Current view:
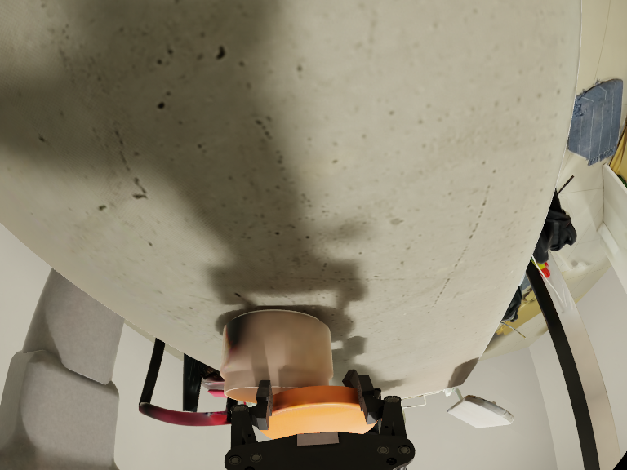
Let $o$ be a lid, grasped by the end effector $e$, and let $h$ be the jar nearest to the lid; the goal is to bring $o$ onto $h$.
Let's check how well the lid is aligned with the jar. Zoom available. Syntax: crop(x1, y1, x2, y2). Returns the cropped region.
crop(170, 170, 470, 470)
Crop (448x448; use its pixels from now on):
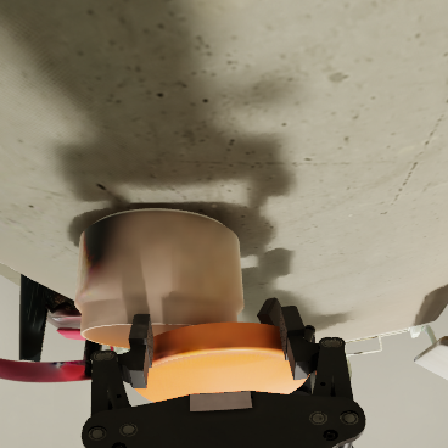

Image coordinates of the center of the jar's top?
[159, 338]

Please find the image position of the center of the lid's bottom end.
[220, 362]

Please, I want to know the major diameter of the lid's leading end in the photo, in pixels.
175

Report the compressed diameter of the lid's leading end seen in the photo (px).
68

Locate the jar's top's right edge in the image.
[238, 336]

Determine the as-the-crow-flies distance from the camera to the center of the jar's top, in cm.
25.3 cm

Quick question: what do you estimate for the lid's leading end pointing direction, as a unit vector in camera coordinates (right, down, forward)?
[-0.06, -0.55, 0.83]

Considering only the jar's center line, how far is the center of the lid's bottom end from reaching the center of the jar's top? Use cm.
1.37 cm

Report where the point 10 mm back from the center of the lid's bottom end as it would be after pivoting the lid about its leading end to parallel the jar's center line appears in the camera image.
[221, 380]

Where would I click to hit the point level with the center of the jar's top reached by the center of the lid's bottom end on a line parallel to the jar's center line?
[218, 337]

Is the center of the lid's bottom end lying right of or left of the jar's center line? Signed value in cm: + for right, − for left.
3.11

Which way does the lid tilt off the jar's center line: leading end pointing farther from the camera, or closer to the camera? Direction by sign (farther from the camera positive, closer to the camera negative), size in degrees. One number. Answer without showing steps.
16

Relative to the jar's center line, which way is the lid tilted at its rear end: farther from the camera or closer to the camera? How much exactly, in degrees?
16° closer

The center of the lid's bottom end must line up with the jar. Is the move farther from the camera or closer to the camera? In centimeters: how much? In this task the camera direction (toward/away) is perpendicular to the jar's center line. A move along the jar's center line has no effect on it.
Hard to tell from this view: somewhere between 0.60 cm closer and 0.90 cm farther. A closer look or another angle would help.

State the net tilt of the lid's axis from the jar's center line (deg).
16
